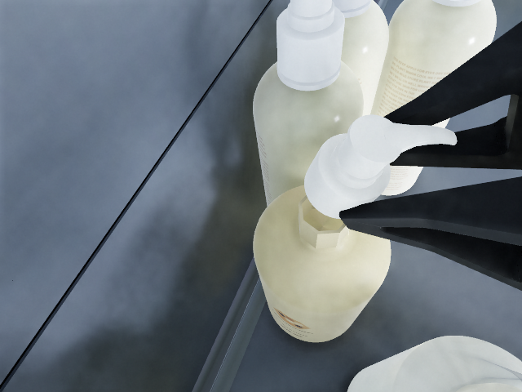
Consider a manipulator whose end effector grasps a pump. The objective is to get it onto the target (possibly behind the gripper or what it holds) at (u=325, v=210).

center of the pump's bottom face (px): [337, 186]
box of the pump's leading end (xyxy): [304, 156, 370, 218]
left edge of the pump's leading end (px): [304, 177]
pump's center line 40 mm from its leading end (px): [376, 137]
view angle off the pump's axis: 29.8 degrees
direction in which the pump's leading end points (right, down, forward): [-0.10, 0.37, 0.93]
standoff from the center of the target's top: 6.6 mm
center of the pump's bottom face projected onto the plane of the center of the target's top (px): [336, 194]

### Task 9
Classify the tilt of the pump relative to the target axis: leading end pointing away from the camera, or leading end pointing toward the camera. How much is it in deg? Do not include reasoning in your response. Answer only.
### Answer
away, 6.9 degrees

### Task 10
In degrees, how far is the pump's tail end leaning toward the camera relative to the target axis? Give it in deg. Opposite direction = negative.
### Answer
+6.9

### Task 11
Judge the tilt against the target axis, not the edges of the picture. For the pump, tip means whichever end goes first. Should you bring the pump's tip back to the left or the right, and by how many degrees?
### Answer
The right, 13.0°

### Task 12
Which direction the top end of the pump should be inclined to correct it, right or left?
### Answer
It should be inclined to the left.

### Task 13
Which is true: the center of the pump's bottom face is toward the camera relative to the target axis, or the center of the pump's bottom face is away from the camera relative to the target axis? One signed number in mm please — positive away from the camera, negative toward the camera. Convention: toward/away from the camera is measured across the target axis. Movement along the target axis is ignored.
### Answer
+9.0

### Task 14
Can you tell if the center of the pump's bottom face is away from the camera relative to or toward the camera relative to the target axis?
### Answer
away
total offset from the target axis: 9.7 mm
